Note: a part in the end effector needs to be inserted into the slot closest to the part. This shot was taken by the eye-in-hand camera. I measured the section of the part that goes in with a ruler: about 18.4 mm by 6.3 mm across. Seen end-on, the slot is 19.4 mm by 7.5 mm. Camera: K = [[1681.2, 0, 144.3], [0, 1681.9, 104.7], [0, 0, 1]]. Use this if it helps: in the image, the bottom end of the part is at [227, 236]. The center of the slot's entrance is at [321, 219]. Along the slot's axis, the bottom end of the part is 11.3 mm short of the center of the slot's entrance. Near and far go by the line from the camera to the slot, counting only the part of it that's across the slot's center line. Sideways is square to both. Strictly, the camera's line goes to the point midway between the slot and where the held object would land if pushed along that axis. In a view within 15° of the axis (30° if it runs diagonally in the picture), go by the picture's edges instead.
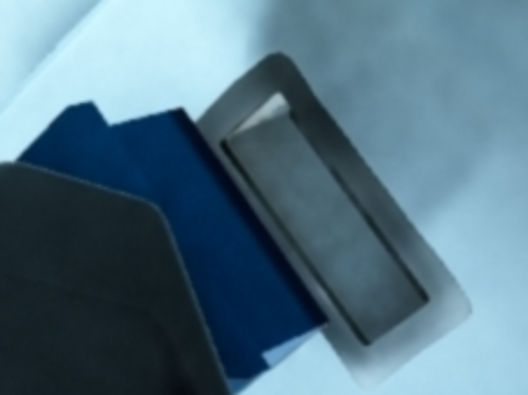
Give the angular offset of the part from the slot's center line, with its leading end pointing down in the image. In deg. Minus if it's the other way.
5

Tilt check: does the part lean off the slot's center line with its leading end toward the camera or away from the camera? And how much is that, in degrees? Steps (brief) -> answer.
If it were straight, the part would be seen about 37° from end-on
It's seen about 39° from end-on
Its back end leans 39 - 37 = 2° away from the camera, so its leading end points toward the camera
Answer: 2° toward

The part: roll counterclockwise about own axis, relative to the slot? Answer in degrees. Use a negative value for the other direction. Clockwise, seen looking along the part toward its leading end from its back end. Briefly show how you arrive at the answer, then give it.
Across its leading end, its midline runs from [157, 131] to [301, 345]
Matched to the slot, that would run from [160, 128] to [298, 348]
So it's rolled about 2° counterclockwise
Answer: 2

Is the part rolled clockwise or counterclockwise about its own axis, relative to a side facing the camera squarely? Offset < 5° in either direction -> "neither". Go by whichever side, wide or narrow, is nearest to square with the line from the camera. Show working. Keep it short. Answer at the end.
Across its leading end, its midline runs from [157, 131] to [301, 345]
Square to the camera, that would run from [183, 113] to [272, 360]
So it's rolled about 18° counterclockwise
Answer: counterclockwise

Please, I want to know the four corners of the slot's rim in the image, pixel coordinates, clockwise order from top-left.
[216, 142], [278, 87], [433, 300], [364, 349]

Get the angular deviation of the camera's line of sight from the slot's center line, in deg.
34

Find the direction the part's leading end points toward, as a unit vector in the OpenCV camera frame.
[0.63, -0.15, 0.76]

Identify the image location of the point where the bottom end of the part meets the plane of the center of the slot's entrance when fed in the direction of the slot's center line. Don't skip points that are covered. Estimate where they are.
[306, 195]

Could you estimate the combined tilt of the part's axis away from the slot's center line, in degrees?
5
